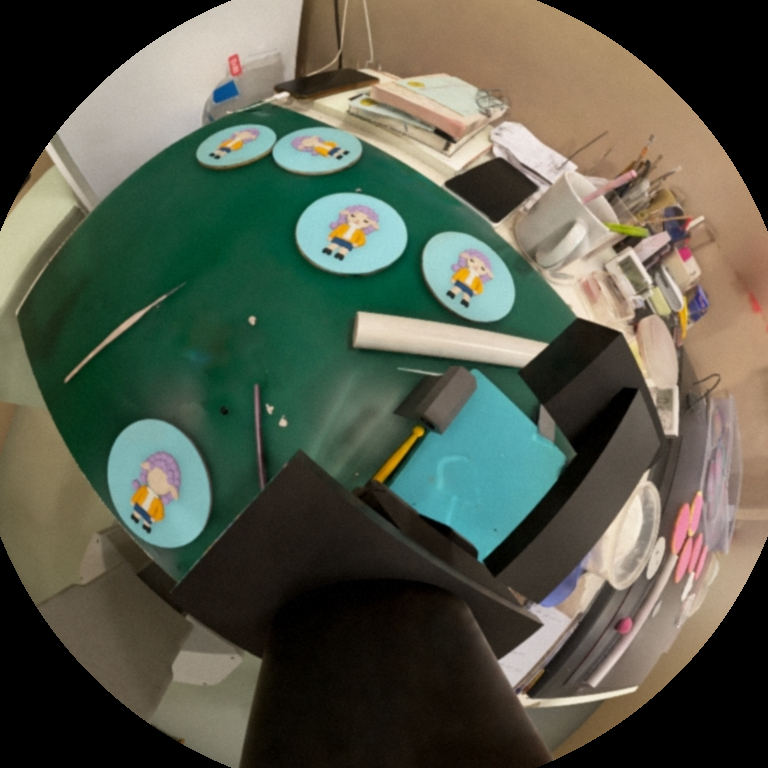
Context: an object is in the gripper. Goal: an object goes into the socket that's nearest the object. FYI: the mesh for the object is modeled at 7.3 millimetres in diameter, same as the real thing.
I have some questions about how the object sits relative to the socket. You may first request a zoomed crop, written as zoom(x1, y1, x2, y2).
zoom(380, 390, 480, 490)
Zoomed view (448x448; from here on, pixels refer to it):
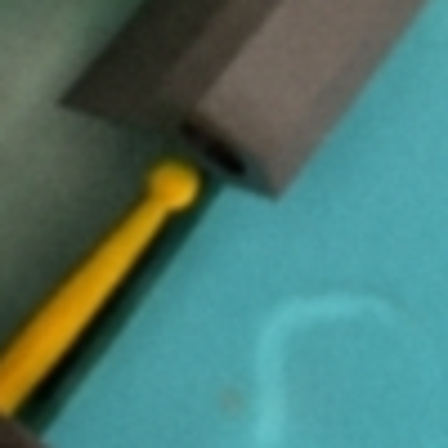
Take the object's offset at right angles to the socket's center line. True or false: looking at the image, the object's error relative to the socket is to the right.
False
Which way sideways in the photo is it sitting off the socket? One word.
left
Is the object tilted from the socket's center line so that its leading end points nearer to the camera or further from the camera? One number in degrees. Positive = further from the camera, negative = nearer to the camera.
-1
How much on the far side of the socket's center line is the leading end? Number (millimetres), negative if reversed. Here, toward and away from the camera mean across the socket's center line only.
+4.5
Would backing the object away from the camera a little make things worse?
Yes
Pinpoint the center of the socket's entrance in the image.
(213, 149)
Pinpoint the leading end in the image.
(187, 160)
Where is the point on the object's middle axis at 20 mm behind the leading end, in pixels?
(93, 275)
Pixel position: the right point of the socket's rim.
(245, 175)
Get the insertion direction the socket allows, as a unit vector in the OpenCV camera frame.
[0.65, -0.71, 0.28]
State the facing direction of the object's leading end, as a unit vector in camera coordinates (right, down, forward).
[0.64, -0.72, 0.27]
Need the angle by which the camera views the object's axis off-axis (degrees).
76
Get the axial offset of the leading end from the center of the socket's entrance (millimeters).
2.3
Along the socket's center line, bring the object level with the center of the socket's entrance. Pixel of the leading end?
(197, 148)
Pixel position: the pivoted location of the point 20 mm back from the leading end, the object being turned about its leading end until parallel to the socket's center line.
(93, 274)
